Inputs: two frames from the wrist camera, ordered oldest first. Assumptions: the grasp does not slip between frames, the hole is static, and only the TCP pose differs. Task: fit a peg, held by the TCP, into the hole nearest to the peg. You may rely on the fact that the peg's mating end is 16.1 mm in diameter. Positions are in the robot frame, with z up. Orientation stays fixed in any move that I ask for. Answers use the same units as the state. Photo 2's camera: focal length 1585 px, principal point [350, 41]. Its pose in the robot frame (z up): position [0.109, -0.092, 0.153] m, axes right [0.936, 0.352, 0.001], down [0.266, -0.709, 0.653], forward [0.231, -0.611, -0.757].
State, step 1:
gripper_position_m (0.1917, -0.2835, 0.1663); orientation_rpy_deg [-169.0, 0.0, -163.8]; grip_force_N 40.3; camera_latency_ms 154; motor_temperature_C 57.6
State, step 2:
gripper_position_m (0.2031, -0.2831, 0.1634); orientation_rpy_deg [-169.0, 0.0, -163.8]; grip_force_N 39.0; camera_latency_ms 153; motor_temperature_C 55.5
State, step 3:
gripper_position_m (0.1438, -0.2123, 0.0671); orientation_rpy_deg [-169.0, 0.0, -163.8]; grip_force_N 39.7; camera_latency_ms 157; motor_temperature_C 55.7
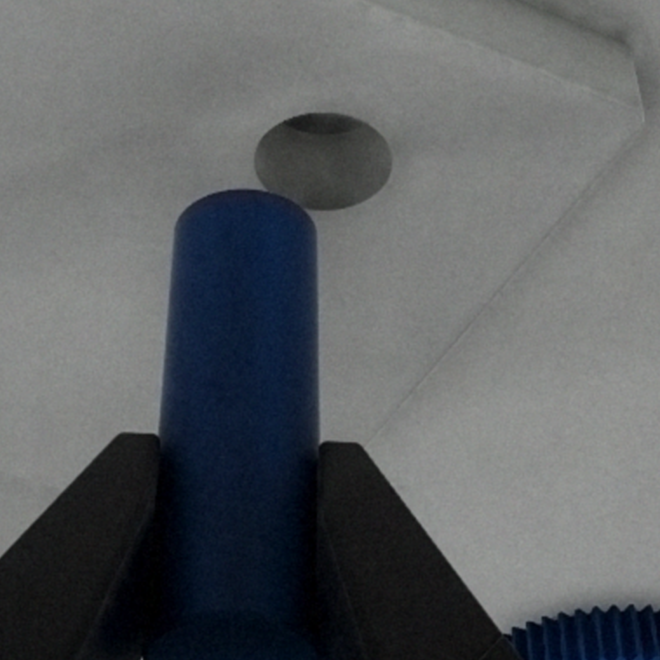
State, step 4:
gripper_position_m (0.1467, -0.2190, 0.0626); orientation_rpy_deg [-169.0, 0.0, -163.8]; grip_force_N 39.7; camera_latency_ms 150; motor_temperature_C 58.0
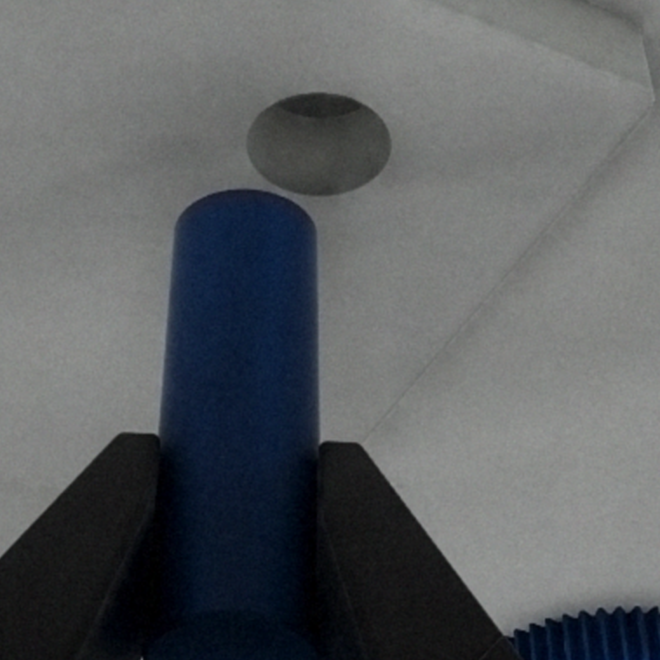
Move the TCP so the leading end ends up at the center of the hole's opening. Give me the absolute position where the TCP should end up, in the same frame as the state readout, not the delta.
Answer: (0.1538, -0.2152, 0.0498)
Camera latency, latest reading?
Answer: 150 ms
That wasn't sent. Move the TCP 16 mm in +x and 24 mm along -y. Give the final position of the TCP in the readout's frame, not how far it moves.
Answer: (0.1627, -0.2430, 0.0626)
